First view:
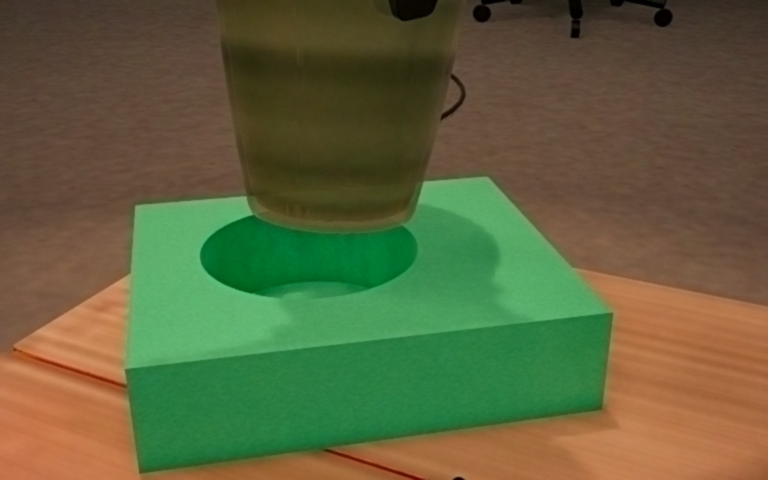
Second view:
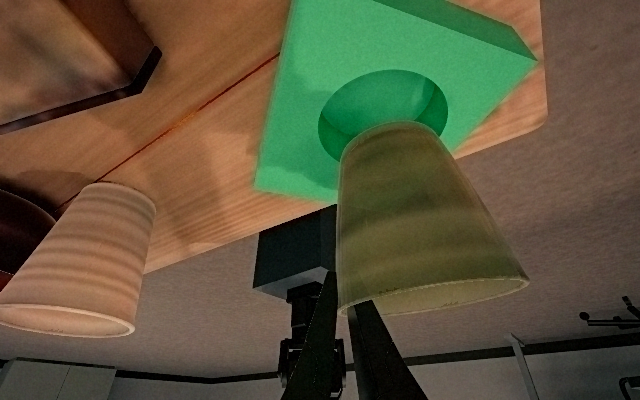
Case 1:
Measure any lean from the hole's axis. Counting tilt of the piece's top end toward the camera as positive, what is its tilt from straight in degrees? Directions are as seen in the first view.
-9°
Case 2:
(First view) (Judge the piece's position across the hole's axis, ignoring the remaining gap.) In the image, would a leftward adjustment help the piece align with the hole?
Yes
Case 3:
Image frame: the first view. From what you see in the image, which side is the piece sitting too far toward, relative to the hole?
The right
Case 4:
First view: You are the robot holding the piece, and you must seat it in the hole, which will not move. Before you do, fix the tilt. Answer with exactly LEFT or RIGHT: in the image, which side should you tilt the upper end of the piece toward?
LEFT
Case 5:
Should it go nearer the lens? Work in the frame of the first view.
Yes
